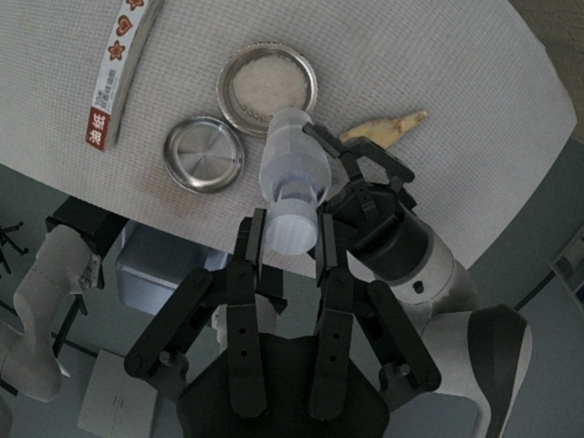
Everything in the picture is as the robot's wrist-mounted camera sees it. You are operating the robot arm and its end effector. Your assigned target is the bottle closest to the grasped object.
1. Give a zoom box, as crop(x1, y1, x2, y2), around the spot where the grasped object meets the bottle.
crop(230, 160, 330, 260)
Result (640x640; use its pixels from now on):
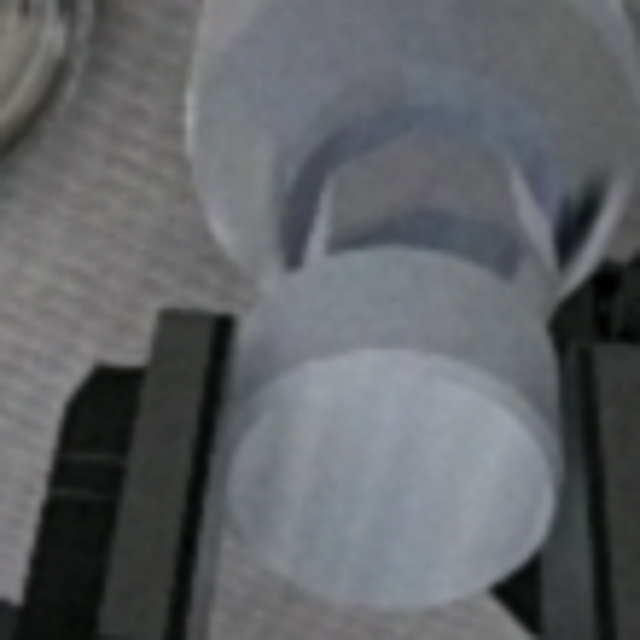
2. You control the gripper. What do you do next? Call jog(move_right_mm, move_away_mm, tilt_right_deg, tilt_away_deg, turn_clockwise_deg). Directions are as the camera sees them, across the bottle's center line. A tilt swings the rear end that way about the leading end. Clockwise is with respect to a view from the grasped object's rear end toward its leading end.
jog(4.3, -1.7, 4, -2, 0)
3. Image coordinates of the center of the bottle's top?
(433, 305)
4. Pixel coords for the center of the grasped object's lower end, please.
(394, 379)
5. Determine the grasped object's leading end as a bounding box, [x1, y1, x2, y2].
[233, 245, 557, 497]
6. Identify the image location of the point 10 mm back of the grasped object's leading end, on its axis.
(392, 448)
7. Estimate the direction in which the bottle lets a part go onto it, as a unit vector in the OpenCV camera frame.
[-0.03, -0.60, 0.80]
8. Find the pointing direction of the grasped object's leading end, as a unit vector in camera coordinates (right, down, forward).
[0.03, -0.63, 0.77]
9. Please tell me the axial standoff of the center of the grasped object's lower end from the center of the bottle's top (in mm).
9.6
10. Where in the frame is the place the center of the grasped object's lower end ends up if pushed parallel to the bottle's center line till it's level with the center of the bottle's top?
(391, 322)
